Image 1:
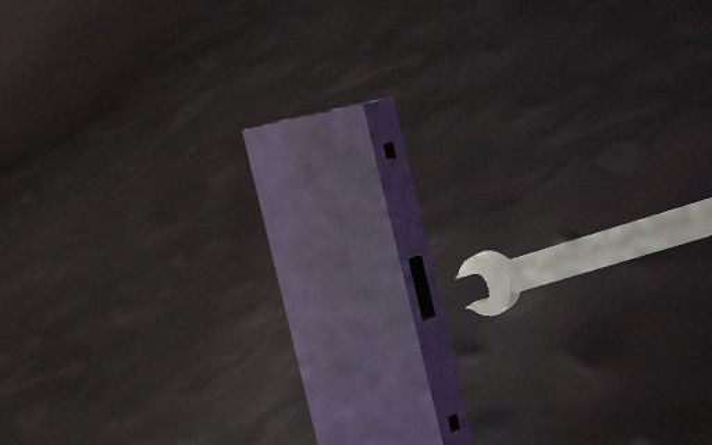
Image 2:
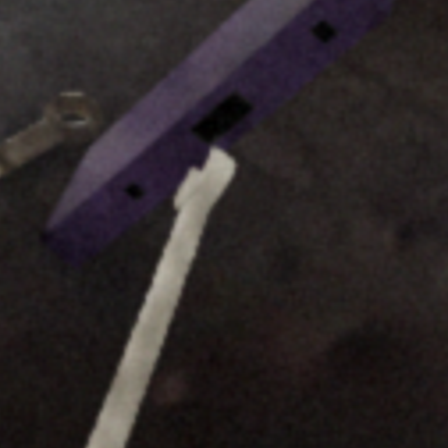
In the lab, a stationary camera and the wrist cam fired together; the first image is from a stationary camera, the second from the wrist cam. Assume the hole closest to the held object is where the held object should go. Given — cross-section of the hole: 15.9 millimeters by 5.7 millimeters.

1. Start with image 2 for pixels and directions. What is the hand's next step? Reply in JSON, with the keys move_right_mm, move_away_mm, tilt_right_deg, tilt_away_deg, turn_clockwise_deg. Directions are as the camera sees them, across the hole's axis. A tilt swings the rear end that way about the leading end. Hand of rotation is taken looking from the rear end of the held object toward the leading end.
{"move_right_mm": -1.8, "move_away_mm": -3.5, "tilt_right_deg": -2, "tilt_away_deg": 7, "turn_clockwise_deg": 4}
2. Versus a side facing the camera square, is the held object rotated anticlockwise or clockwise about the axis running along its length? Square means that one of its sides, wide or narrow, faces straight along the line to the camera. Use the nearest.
Clockwise
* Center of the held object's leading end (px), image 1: (464, 290)
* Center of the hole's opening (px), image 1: (422, 287)
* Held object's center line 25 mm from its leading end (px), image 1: (545, 266)
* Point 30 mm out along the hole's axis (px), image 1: (522, 273)
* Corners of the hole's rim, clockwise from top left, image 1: (408, 259), (421, 254), (435, 316), (422, 321)
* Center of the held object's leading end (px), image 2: (212, 163)
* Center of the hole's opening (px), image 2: (221, 119)
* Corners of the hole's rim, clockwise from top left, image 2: (190, 129), (233, 92), (253, 108), (210, 144)
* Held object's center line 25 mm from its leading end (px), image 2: (185, 234)
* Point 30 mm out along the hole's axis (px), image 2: (182, 210)
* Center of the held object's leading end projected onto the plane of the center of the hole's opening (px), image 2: (224, 132)
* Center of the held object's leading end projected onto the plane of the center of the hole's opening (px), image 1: (431, 295)
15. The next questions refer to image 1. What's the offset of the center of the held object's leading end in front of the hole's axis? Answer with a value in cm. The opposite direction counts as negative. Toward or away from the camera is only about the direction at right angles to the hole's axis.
-0.33
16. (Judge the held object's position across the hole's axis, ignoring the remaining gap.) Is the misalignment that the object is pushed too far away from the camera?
Yes
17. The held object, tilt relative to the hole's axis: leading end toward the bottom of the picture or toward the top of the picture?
Down
